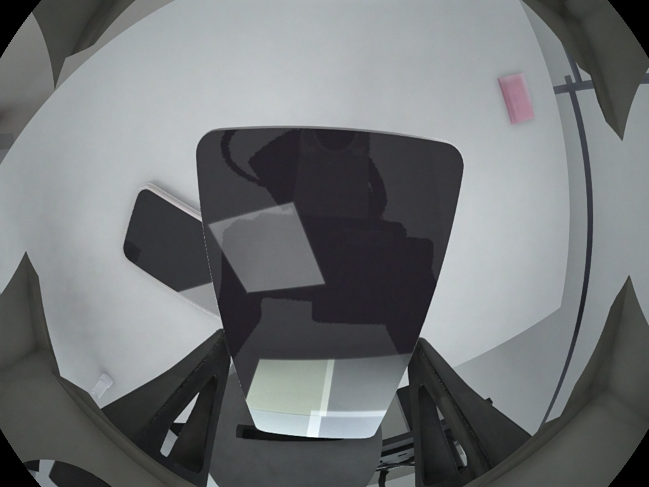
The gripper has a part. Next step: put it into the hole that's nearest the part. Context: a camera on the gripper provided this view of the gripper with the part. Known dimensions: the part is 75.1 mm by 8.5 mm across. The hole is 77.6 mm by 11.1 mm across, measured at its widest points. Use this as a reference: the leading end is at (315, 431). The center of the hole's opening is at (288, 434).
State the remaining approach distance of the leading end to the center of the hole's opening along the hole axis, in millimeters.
Can't tell exactly from nearly end-on: probably 4 to 25 mm. A side view would help.
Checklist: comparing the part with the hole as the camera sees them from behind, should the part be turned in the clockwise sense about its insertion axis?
No
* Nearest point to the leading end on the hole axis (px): (286, 429)
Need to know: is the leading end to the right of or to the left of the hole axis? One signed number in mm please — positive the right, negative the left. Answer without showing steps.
18.5
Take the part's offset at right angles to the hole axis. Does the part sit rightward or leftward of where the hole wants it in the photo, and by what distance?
Rightward, 18.5 mm
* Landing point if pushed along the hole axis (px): (314, 435)
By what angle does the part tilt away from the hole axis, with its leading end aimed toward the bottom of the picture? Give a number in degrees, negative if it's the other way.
13.4
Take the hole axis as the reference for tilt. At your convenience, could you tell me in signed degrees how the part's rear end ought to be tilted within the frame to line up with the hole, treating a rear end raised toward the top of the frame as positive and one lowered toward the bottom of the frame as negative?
-13.4°
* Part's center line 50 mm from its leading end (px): (316, 395)
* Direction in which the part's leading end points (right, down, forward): [-0.05, 0.90, 0.43]
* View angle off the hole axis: 9.7°
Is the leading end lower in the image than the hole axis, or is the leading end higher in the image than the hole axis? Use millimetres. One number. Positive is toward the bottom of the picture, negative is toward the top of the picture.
0.4
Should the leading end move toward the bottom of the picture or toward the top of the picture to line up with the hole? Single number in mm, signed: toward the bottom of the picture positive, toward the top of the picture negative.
-0.4
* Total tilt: 13.4°
